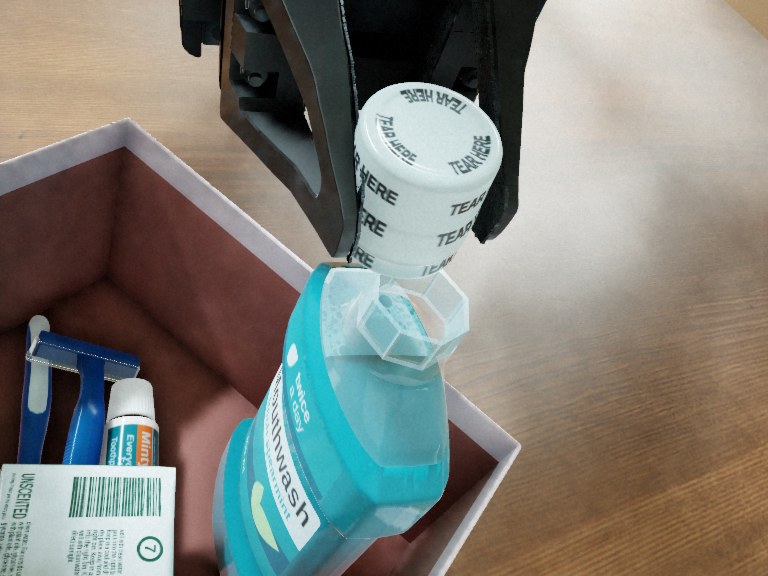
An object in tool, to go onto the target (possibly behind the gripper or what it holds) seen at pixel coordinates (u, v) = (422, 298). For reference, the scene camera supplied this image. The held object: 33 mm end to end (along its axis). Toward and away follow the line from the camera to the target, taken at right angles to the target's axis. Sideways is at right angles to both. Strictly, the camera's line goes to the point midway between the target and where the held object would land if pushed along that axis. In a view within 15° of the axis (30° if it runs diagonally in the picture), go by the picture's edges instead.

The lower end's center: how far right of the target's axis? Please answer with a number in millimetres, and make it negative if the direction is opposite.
-14.4
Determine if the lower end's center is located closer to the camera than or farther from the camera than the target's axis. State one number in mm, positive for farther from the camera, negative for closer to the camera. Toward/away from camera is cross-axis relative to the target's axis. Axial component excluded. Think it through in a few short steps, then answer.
Lower end at (395, 227), target at (422, 298)
Gap along the axis ≈ 6.3 mm
Pushed straight on, it lands at (386, 244)
Its miss has a component of 27.1 px farther from the camera
Scale that way ≈ 2.75 px/mm
Offset = 27.1 / 2.75 = 9.9 mm
So: 9.9
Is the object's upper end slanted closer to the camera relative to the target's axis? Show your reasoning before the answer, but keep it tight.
If it were straight, the object would be seen about 51° from end-on
It's seen about 41° from end-on
Its upper end leans 51 - 41 = 10° closer to the camera, so its lower end points farther from the camera
So: Yes
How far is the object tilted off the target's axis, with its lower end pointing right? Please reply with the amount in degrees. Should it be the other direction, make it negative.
5
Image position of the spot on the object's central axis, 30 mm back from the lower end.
(430, 139)
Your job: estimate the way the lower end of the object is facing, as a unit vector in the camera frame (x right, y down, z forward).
[-0.23, 0.54, 0.81]
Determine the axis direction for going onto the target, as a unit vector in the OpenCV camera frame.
[-0.37, 0.61, 0.70]
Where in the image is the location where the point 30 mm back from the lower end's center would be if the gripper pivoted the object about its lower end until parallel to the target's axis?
(449, 132)
